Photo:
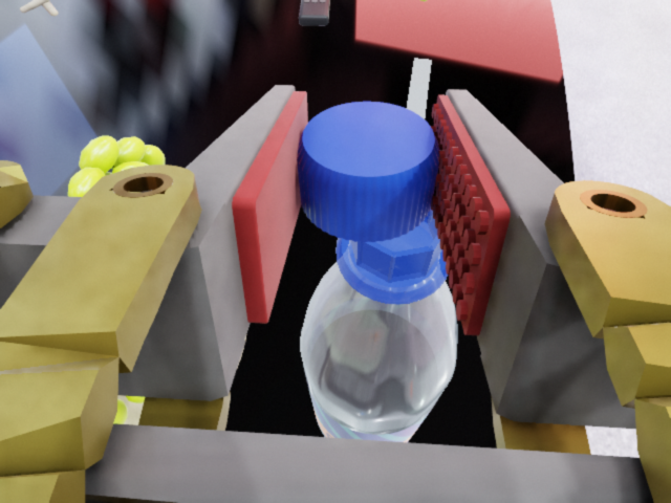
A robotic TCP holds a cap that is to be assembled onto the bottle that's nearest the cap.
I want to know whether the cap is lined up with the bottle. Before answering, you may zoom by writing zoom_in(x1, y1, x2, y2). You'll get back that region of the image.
zoom_in(190, 60, 470, 340)
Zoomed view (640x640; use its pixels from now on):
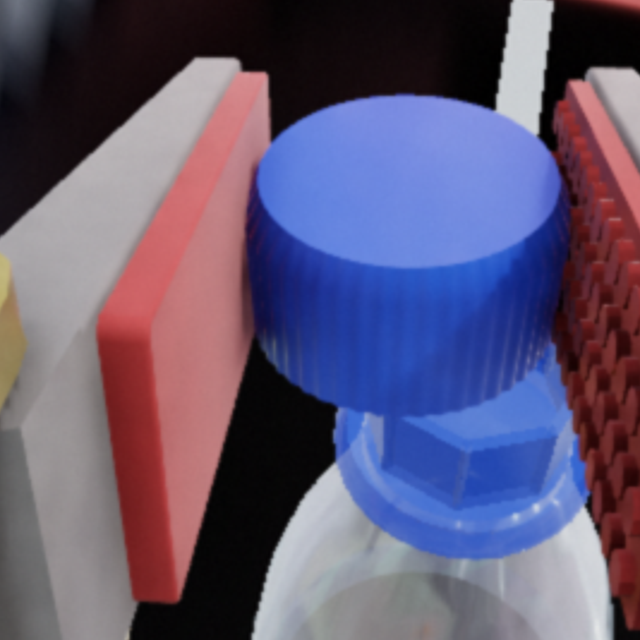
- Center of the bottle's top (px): (480, 353)
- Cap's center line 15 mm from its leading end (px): (407, 182)
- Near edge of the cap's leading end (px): (383, 417)
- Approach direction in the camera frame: [0.02, 0.53, 0.85]
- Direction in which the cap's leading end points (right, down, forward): [0.02, 0.67, 0.74]
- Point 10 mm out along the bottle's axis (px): (491, 292)
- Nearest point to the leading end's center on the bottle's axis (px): (488, 313)
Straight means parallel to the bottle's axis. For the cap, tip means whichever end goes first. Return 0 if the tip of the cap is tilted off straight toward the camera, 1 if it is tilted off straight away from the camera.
0
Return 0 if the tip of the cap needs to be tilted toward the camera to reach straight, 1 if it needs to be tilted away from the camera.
1
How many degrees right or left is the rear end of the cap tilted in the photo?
1.5° left.
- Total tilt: 9.7°
